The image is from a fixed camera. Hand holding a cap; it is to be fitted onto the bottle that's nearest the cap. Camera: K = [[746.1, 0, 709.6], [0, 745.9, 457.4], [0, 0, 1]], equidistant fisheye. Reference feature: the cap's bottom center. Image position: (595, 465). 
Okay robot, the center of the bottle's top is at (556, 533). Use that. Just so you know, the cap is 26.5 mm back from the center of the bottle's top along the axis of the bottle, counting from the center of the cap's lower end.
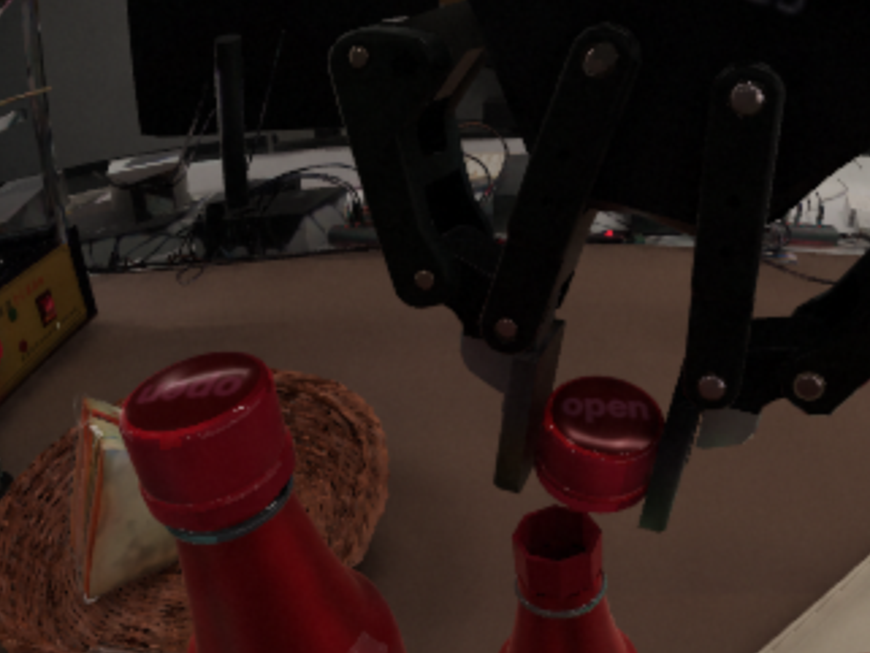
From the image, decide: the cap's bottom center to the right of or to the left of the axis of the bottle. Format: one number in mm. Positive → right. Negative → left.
10.2
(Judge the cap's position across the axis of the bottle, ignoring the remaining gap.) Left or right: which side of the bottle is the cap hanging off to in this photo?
right
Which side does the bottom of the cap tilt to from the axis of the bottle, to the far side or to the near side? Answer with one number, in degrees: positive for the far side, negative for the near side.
11
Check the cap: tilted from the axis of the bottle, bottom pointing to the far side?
Yes
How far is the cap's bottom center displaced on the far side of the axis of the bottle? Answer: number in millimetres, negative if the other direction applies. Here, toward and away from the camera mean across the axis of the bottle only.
-5.7
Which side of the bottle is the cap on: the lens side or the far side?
the lens side
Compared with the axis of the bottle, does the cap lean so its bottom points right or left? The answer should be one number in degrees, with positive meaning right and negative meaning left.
-8
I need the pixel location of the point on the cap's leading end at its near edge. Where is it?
(596, 513)
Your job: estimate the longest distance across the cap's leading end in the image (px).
122 px
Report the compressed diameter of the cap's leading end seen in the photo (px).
89 px
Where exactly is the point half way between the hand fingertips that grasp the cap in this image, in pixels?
(590, 489)
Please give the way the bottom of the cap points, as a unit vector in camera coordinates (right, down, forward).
[-0.25, 0.67, 0.70]
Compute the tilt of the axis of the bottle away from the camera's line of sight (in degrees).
48°
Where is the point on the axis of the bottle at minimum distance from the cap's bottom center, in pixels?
(552, 452)
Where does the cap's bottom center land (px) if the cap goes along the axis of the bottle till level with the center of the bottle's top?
(596, 546)
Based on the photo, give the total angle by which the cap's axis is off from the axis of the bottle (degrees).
14°
